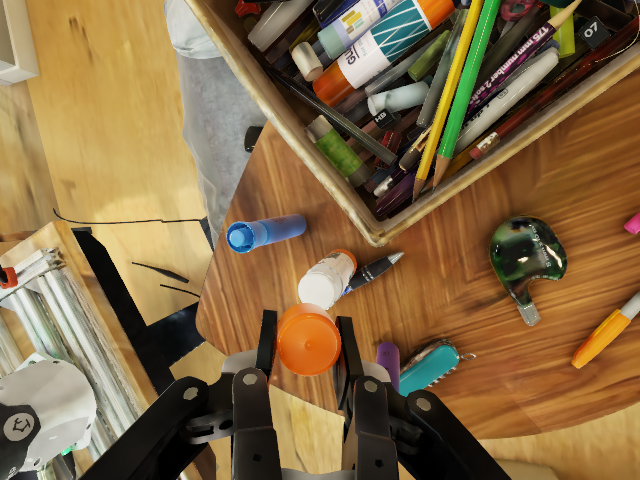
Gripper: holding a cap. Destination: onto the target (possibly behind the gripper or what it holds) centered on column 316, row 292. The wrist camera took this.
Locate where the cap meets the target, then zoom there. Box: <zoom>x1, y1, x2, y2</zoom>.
<zoom>240, 240, 390, 390</zoom>
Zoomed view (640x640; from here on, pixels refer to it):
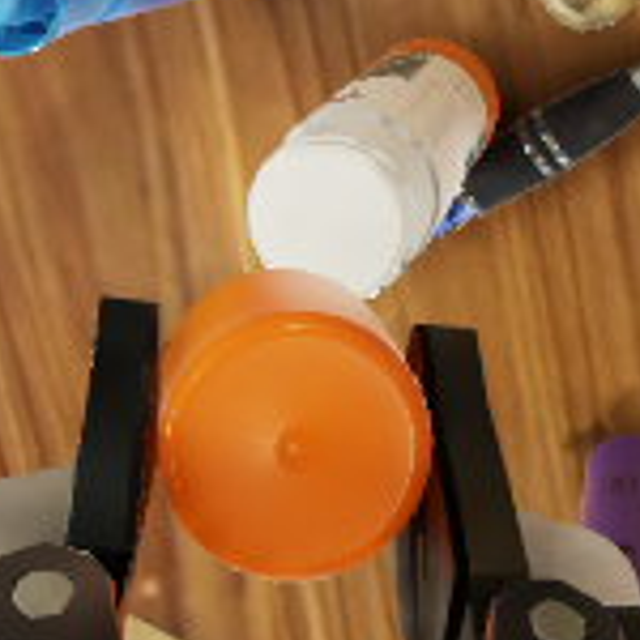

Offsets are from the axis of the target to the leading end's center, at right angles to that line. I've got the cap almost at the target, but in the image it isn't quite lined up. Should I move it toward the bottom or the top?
top

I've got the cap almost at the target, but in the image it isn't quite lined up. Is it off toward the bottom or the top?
bottom

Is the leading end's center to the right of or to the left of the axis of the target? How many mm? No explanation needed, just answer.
right, 3 mm

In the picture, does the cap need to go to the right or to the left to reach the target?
It needs to go to the left.

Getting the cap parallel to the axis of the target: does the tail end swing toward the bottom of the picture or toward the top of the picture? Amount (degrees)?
down, 7°
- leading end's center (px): (280, 385)
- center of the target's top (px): (325, 225)
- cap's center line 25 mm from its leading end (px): (304, 451)
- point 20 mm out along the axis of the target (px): (292, 266)
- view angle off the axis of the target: 19°
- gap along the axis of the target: 37 mm
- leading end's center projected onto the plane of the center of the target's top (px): (344, 287)
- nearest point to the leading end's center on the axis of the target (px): (257, 310)
